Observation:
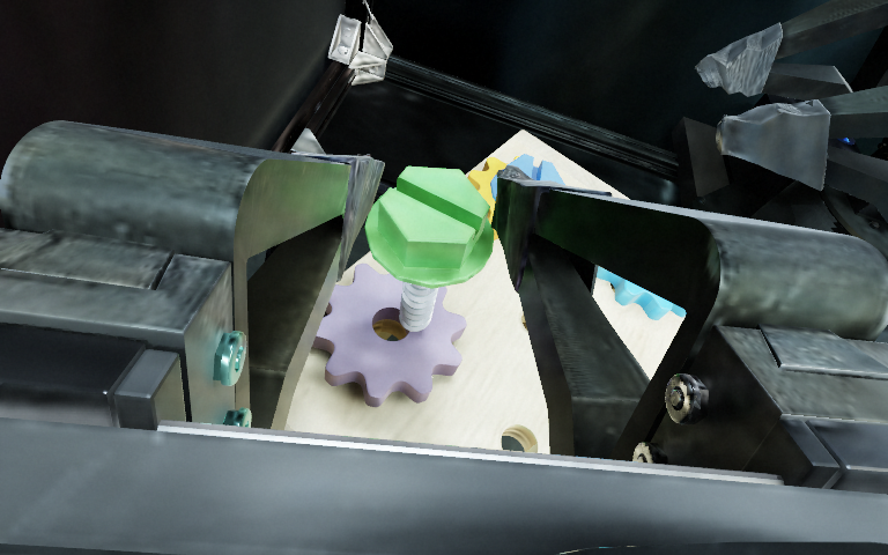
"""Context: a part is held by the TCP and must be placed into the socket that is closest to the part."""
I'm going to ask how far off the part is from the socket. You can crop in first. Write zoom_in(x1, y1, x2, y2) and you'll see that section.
zoom_in(360, 210, 500, 350)
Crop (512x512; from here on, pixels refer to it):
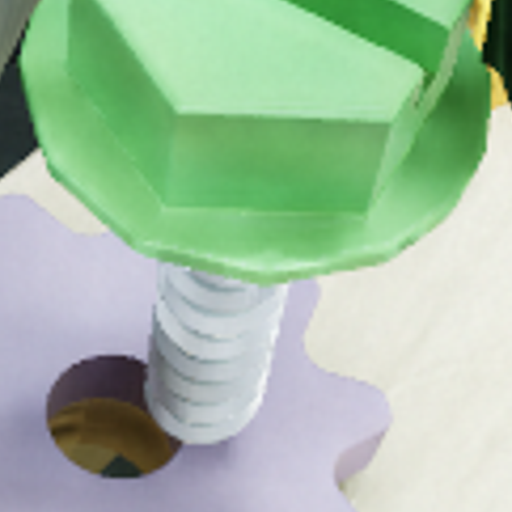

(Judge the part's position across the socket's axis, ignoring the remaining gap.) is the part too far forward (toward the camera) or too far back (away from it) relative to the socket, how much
too far back, 3.2 mm

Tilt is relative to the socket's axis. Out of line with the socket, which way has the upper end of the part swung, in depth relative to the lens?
Toward the lens

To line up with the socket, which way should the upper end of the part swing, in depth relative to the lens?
Away from the lens

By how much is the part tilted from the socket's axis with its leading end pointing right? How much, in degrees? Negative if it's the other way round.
5

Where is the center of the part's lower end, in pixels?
(202, 394)

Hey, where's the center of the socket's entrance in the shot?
(117, 414)

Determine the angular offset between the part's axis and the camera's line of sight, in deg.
28°

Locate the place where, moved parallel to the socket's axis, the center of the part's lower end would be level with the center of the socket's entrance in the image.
(196, 409)

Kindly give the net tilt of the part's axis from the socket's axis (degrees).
7°
